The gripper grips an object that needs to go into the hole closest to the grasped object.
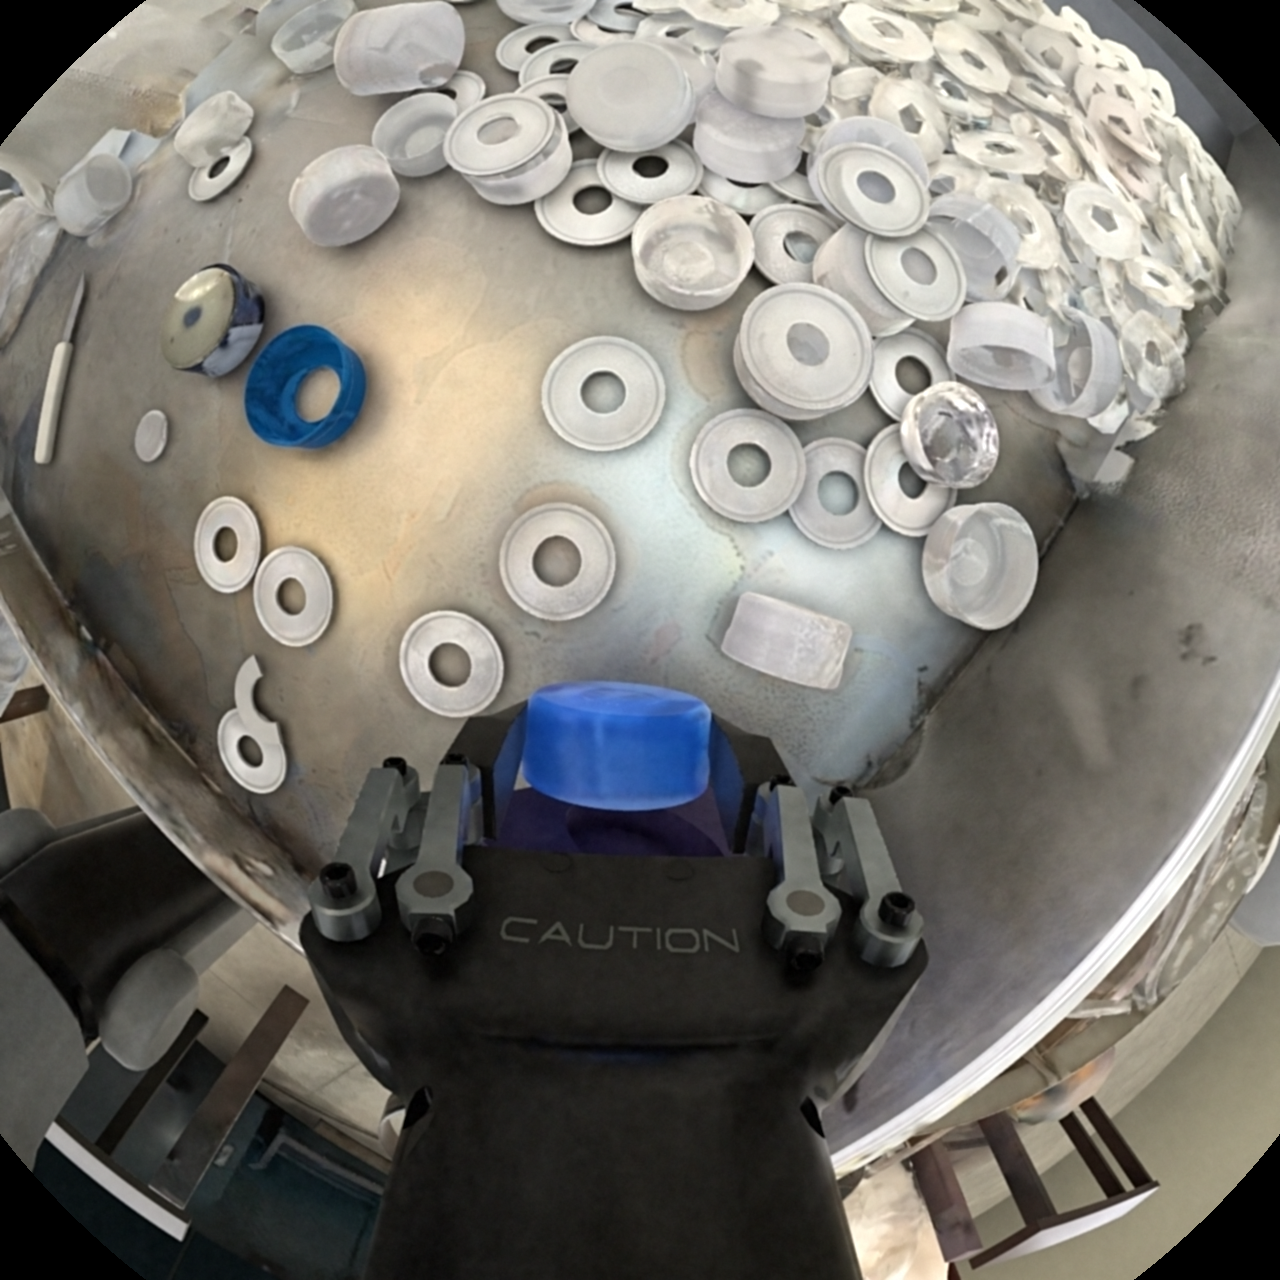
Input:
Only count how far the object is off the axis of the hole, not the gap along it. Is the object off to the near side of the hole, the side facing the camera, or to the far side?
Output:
near
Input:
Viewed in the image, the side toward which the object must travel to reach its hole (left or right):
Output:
Right
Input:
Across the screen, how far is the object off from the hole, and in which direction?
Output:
19 mm to the left
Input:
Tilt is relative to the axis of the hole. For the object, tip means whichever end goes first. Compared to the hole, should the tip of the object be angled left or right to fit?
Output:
Left.
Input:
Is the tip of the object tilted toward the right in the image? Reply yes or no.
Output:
yes
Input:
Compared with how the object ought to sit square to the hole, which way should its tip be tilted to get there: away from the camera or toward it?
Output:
Away from the camera
